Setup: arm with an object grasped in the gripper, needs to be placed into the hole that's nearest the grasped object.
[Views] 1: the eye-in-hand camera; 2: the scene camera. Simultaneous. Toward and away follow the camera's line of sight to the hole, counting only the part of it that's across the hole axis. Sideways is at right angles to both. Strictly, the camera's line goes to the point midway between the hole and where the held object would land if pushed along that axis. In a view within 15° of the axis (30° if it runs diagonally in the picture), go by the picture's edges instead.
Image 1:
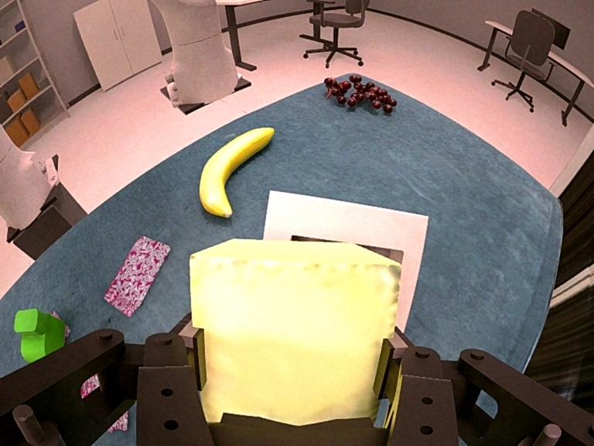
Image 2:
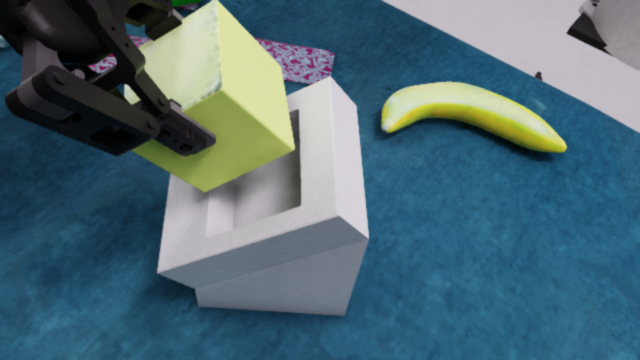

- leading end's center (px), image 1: (290, 299)
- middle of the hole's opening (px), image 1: (339, 299)
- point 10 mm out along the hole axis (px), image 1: (341, 305)
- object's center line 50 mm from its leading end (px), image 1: (290, 337)
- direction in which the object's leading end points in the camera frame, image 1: [-0.03, -0.03, 1.00]
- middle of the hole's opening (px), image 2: (252, 172)
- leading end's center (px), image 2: (244, 128)
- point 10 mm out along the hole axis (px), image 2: (243, 165)
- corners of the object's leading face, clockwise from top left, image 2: (200, 110), (282, 66), (296, 150), (204, 193)
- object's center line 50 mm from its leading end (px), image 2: (192, 88)
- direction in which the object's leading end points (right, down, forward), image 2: [0.49, 0.40, 0.77]
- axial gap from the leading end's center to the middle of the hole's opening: 8.7 mm
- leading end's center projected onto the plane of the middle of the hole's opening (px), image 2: (252, 135)
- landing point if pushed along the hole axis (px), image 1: (291, 295)
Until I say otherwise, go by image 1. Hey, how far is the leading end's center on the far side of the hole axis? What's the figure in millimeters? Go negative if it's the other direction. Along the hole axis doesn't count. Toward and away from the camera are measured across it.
-6.6
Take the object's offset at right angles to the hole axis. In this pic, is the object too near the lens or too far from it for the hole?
Too near
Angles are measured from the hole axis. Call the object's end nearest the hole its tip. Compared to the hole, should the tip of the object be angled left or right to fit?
Right.
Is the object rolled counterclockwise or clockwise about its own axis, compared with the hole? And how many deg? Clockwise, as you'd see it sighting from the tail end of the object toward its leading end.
counterclockwise, 6 deg
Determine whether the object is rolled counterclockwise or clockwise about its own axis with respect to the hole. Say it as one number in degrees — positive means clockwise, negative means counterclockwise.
-6
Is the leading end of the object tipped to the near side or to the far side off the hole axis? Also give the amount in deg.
far side, 1 deg
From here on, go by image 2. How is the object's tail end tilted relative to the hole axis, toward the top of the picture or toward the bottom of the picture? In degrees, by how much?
down, 1 deg
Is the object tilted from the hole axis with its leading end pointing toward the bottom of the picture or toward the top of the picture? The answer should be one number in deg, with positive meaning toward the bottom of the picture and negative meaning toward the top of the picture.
-1
